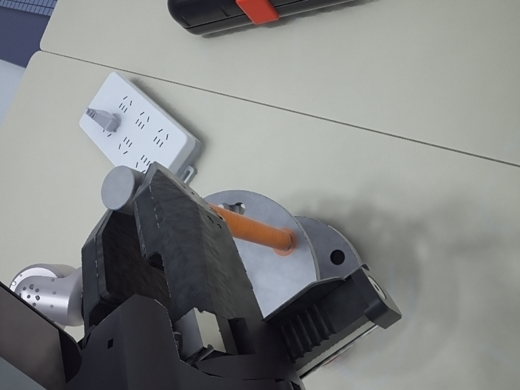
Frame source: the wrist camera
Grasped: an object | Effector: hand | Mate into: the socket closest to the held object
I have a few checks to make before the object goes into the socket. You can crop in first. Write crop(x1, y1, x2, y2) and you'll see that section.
crop(240, 190, 340, 290)
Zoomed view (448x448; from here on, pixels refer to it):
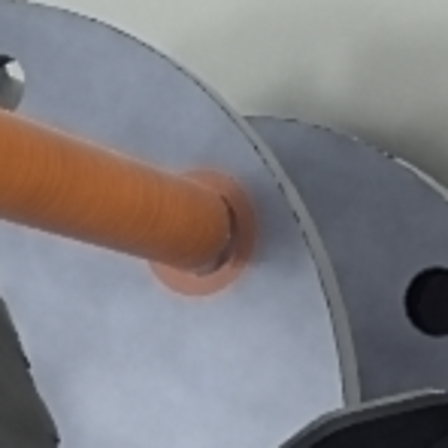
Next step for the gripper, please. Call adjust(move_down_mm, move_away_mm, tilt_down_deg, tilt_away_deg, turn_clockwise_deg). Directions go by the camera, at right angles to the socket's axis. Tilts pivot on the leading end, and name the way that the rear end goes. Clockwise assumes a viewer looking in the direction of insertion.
adjust(0.5, 2.8, 1, 0, 0)
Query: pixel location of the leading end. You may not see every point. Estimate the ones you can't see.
[201, 229]
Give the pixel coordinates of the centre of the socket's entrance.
[198, 232]
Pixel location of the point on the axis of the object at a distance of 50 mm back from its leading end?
[17, 170]
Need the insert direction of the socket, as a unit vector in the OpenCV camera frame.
[0.48, 0.22, 0.85]
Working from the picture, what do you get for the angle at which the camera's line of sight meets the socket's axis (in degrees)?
27°
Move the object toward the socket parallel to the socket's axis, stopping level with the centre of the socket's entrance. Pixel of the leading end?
[216, 234]
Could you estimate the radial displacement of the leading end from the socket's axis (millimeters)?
2.9 mm
